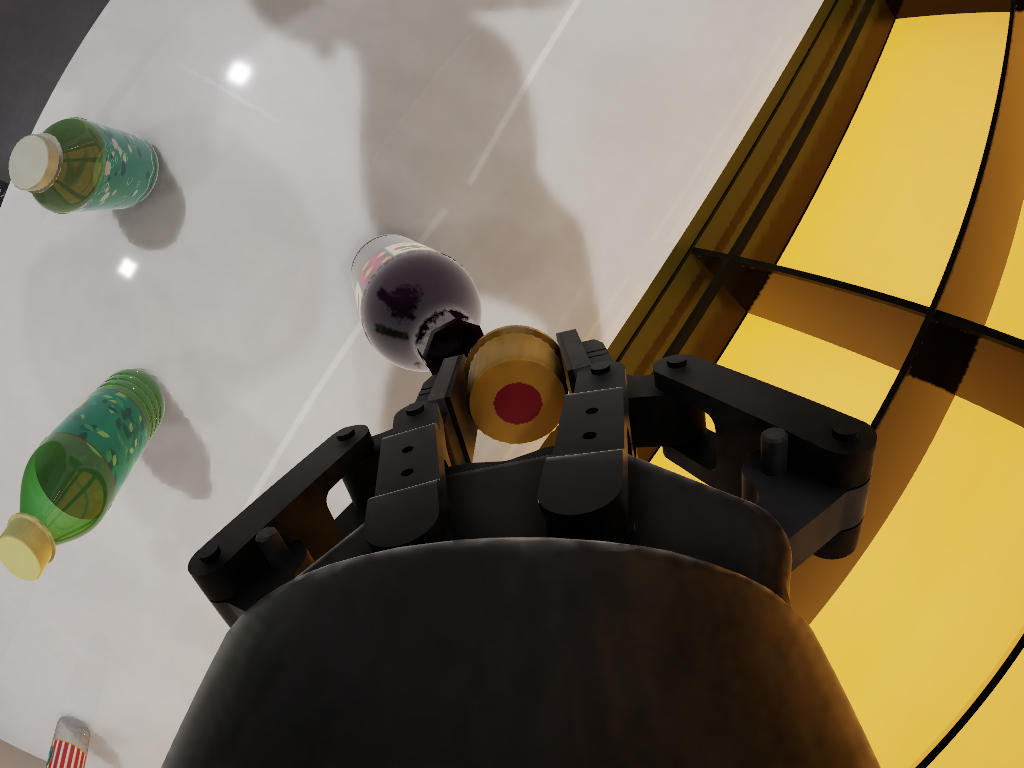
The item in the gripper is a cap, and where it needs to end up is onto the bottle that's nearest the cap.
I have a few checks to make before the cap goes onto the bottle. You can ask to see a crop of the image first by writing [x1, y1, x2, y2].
[380, 290, 600, 510]
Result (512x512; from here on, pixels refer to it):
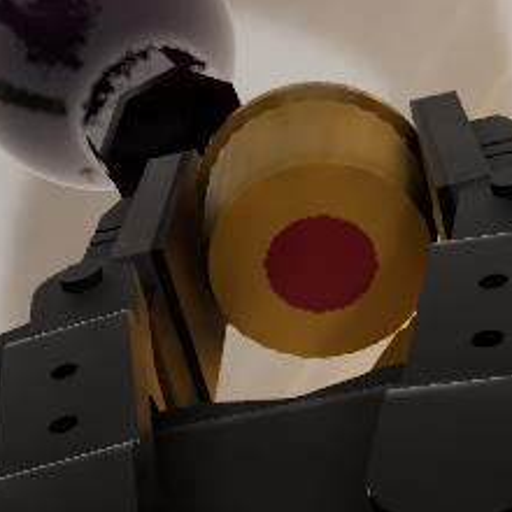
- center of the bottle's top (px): (178, 144)
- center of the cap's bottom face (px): (315, 192)
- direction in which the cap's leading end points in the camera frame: [-0.03, -0.47, 0.88]
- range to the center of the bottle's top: 19.0 cm
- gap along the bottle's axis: 33.3 mm
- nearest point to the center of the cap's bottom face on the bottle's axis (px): (236, 214)

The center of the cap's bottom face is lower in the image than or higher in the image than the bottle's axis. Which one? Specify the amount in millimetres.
higher, 1.8 mm

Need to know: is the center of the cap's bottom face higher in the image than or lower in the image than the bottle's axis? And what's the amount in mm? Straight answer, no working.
higher, 1.8 mm

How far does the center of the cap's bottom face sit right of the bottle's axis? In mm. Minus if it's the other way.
+11.4

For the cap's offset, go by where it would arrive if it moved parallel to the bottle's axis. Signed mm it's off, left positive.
-11.4 mm

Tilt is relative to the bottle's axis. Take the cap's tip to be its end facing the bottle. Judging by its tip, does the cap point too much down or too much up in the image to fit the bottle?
up

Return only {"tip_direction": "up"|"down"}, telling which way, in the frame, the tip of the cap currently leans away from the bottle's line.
{"tip_direction": "up"}

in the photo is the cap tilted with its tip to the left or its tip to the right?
right

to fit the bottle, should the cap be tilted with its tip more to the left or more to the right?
left
